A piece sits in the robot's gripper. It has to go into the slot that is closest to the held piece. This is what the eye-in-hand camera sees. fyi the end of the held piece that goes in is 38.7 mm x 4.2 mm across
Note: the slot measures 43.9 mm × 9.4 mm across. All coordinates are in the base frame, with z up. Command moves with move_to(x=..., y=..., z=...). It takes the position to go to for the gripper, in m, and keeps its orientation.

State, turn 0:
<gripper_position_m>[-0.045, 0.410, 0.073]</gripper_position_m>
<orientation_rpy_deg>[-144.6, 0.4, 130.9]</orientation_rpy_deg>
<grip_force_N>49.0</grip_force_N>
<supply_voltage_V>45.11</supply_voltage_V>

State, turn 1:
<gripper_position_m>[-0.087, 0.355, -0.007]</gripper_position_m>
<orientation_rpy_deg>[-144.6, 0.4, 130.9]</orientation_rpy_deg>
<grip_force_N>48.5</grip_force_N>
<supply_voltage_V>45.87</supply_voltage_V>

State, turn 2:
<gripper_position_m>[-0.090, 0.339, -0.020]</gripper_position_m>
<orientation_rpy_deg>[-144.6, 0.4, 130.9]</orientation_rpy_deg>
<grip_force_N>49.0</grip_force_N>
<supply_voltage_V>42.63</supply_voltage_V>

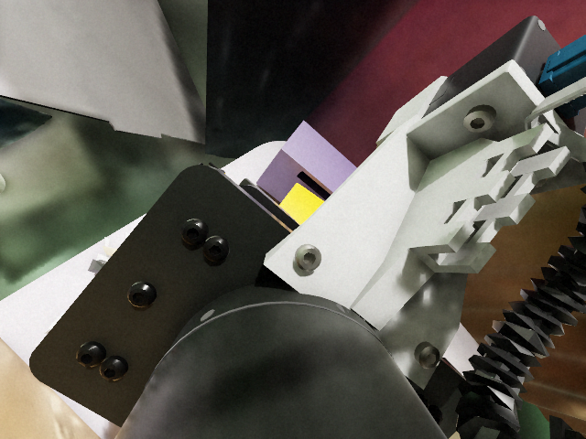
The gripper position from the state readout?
[-0.090, 0.339, -0.020]
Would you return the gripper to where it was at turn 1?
move_to(x=-0.087, y=0.355, z=-0.007)
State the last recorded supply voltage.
42.63 V
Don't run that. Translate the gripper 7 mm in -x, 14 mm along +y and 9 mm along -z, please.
move_to(x=-0.097, y=0.353, z=-0.029)
